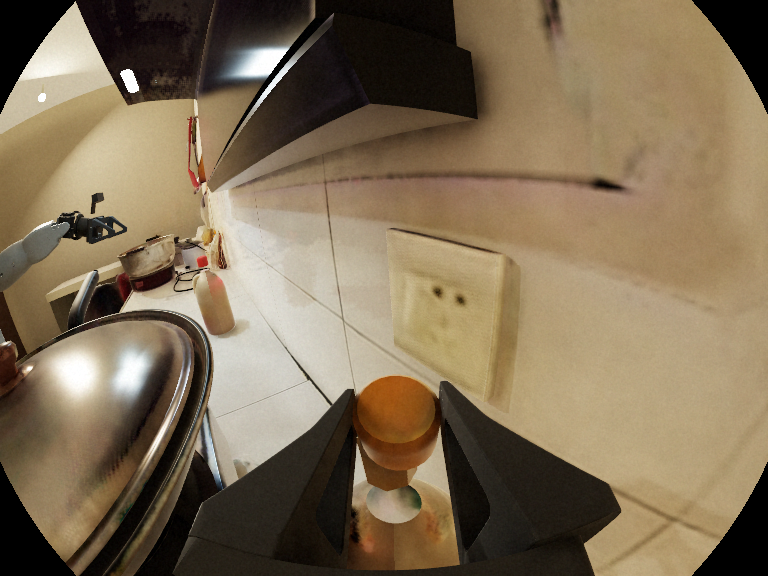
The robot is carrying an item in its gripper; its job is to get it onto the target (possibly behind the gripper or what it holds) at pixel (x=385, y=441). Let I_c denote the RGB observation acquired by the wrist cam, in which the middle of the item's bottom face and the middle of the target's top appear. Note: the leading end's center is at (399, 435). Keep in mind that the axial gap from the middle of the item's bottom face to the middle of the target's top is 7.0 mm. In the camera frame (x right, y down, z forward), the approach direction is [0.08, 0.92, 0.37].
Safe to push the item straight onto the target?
No. Tilt the item's rear end 17.6° away from the camera, pivoting on its leading end. Shift the item 6.2 mm left and 3.1 mm away from the camera. Then push it straight on.

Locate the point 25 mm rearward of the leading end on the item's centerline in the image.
(400, 411)

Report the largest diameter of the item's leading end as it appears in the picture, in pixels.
76 px

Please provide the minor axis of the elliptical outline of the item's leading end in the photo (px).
67 px

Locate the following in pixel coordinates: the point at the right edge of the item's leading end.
(436, 431)

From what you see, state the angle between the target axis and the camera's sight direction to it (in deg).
38.0°

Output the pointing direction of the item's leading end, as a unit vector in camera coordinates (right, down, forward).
[0.02, 0.77, 0.64]

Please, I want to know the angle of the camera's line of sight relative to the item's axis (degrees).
21.4°

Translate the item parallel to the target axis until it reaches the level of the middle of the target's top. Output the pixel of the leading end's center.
(399, 444)
